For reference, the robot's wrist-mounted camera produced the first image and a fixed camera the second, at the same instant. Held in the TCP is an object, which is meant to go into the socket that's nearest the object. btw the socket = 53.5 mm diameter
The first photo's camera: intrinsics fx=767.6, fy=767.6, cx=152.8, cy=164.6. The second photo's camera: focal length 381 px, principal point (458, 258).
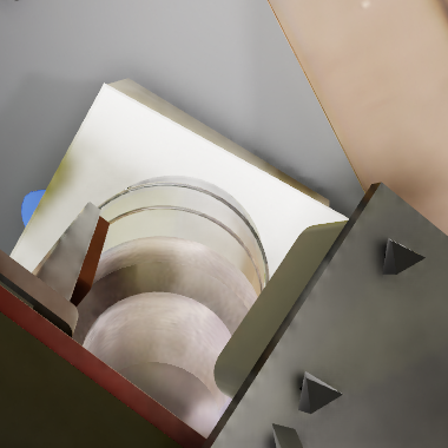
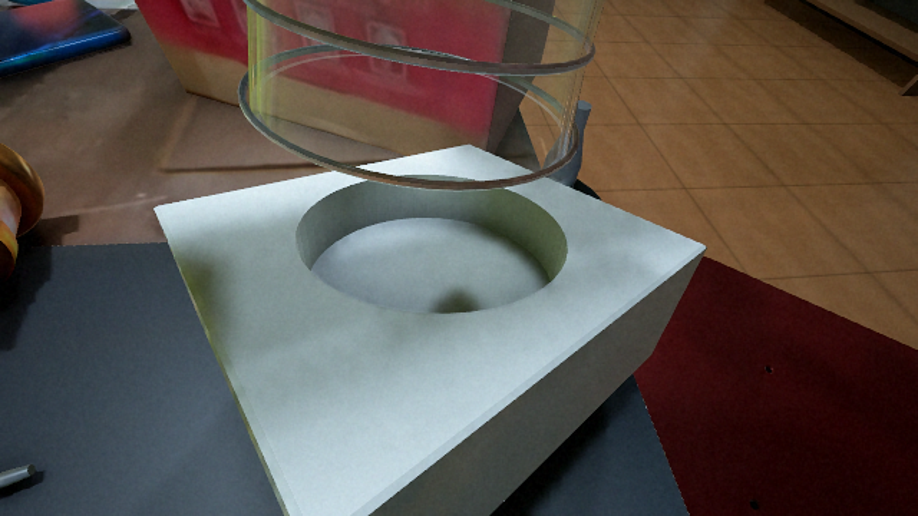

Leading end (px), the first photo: (166, 279)
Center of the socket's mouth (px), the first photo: (173, 267)
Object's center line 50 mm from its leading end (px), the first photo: (158, 374)
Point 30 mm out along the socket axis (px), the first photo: (183, 294)
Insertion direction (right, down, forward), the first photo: [-0.06, -0.09, 0.99]
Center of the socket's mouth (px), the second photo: (435, 224)
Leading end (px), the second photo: (420, 105)
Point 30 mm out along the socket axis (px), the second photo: (443, 62)
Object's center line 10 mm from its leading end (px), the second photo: (426, 37)
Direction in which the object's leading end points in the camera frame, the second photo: [-0.16, 0.73, 0.67]
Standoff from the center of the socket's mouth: 24 mm
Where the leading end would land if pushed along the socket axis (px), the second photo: (418, 230)
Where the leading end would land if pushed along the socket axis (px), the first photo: (159, 260)
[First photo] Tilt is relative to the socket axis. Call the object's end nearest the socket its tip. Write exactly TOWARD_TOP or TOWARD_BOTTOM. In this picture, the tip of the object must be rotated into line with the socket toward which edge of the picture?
TOWARD_BOTTOM
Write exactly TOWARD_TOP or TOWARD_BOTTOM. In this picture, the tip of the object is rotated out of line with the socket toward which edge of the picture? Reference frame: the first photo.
TOWARD_TOP
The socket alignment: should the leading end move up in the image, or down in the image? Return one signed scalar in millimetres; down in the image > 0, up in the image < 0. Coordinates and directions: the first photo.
2
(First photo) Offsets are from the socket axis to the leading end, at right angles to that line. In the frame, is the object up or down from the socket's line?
It's up from the line in the frame.
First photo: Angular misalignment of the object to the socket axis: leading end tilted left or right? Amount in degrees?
Right, 6 degrees
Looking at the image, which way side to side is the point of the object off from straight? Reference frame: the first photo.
Right
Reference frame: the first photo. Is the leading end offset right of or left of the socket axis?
Left
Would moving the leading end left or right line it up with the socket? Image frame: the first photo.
Right
